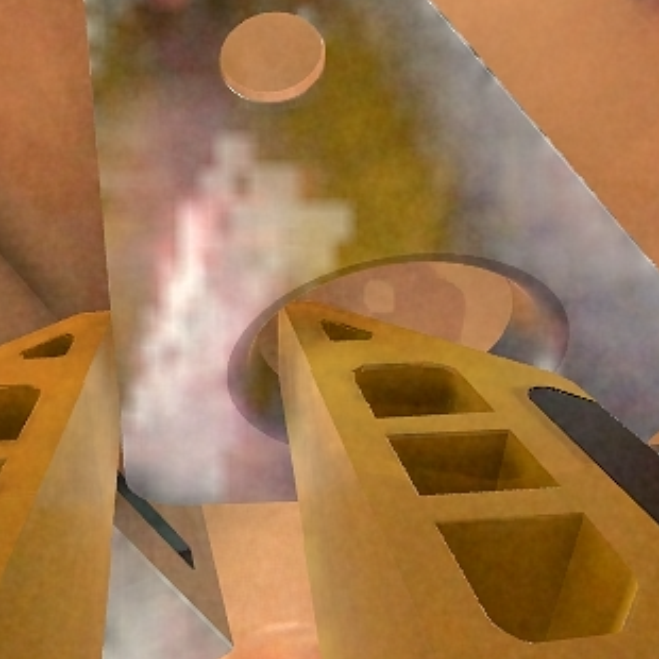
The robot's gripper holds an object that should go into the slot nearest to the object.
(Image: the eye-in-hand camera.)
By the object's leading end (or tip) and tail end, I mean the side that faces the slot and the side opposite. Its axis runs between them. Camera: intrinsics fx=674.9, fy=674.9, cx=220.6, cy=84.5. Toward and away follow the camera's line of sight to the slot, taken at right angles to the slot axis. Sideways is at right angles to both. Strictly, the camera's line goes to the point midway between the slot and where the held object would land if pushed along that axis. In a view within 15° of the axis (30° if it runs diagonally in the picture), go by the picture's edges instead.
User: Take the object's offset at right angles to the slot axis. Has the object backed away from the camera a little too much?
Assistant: No
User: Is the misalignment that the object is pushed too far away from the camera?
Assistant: No
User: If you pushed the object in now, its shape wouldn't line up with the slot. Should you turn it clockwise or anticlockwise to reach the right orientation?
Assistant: Turn it clockwise.
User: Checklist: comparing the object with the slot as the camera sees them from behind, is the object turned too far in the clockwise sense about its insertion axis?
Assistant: No
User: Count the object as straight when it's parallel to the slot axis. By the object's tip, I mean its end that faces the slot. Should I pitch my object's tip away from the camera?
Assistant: No.
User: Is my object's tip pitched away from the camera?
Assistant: Yes.
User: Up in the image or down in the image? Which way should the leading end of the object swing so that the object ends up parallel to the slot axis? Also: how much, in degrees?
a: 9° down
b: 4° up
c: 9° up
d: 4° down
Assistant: d
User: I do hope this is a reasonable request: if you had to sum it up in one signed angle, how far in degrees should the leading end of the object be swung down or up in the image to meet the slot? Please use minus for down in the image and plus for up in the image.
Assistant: -4°
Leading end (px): [143, 493]
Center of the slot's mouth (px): [138, 502]
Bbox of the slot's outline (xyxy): [76, 425, 195, 572]
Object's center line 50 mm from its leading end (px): [410, 355]
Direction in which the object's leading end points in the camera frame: [-0.73, 0.58, 0.36]
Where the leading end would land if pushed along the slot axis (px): [126, 505]
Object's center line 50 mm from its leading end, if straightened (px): [410, 319]
